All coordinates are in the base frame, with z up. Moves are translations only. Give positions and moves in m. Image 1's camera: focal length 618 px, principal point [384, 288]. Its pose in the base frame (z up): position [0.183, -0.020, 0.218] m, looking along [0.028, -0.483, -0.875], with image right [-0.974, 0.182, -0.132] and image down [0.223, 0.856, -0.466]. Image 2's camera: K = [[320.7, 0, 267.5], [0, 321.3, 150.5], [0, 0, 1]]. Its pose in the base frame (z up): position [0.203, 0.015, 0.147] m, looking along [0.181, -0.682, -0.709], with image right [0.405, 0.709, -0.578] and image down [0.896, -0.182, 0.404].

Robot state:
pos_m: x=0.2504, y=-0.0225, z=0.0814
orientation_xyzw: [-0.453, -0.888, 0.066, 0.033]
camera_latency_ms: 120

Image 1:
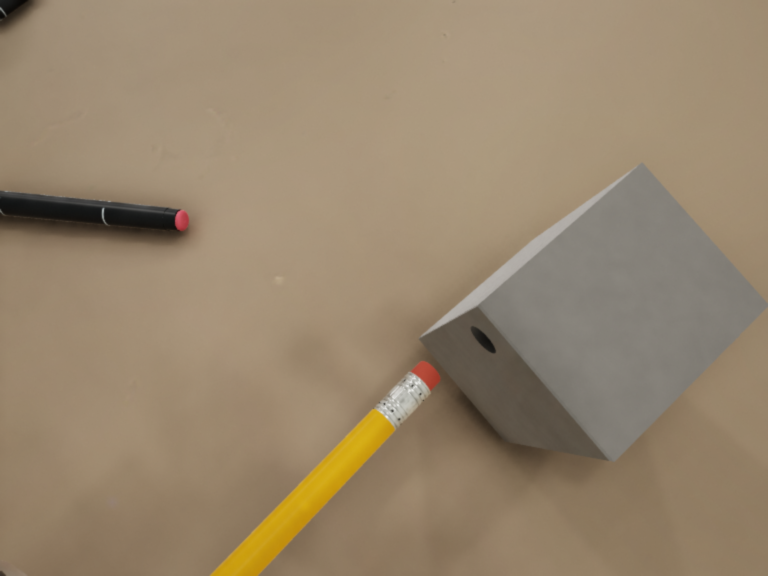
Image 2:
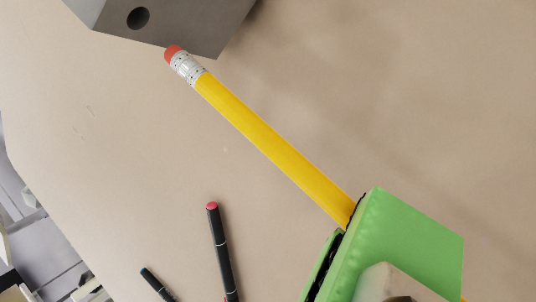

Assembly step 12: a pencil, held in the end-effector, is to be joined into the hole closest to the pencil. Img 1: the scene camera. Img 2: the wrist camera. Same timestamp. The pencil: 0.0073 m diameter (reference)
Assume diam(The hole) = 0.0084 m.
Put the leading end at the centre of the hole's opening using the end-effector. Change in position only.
x=-0.0135, y=-0.0032, z=0.0034

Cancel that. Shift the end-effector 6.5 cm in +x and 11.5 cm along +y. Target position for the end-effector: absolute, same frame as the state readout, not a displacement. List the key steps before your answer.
Now at x=0.2504, y=-0.0225, z=0.0814
Move by x=0.0650, y=0.1150, z=0.0000
x: 0.2504 + 0.0650 = 0.3154
y: -0.0225 + 0.1150 = 0.0925
z: 0.0814 + 0.0000 = 0.0814
Answer: x=0.3154, y=0.0925, z=0.0814
